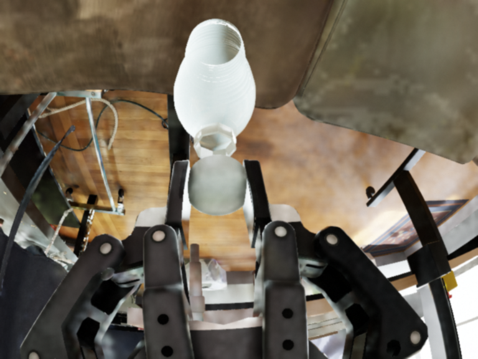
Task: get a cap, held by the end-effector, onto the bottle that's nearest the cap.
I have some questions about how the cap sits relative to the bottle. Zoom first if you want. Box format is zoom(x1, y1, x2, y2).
zoom(150, 110, 270, 230)
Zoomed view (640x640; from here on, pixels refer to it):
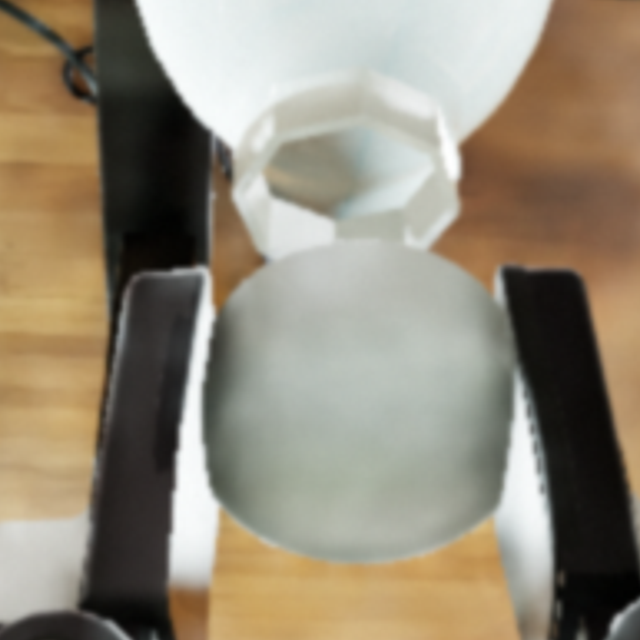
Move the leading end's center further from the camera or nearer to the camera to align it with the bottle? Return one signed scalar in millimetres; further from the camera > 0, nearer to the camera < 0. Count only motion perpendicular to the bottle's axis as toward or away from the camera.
1.7
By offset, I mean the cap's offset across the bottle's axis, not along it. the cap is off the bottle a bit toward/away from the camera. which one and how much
toward, 1.7 mm
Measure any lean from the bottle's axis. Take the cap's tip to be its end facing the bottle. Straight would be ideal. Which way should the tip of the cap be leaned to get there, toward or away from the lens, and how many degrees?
Toward the lens, 13°
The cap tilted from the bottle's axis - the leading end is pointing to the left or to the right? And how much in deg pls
right, 1°
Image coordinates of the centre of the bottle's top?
[346, 203]
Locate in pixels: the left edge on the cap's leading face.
[203, 376]
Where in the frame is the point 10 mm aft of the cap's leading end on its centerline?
[362, 441]
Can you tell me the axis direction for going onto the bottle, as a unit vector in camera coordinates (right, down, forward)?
[-0.09, -0.78, 0.62]
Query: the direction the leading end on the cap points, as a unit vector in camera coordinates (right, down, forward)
[-0.09, -0.62, 0.78]
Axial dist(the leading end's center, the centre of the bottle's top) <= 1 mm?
no
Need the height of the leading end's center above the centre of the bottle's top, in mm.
24.5 mm
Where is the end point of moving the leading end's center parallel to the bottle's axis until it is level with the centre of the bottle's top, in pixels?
[353, 191]
